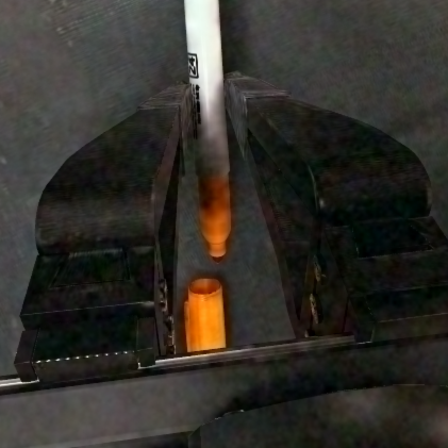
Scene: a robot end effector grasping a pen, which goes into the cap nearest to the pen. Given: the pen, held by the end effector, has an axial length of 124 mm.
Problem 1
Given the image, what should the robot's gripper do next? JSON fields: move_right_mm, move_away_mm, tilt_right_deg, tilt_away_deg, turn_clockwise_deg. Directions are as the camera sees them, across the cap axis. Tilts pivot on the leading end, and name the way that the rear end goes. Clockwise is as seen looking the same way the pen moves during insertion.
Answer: {"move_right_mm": -5.6, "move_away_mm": 7.4, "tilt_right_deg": 0, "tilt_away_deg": 11, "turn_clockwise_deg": 0}
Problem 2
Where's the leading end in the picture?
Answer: (218, 262)
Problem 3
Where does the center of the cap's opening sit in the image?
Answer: (204, 286)
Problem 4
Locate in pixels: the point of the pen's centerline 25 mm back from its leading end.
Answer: (214, 201)
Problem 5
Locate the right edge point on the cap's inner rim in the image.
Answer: (219, 284)
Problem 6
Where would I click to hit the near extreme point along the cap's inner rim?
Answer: (205, 293)
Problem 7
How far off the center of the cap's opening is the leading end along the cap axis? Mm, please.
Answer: 12.0 mm
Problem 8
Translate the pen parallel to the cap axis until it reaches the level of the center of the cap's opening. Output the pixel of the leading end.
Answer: (220, 295)
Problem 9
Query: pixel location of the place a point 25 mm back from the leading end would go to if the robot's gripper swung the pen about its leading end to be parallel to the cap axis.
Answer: (214, 196)
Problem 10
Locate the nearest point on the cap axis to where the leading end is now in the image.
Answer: (203, 255)
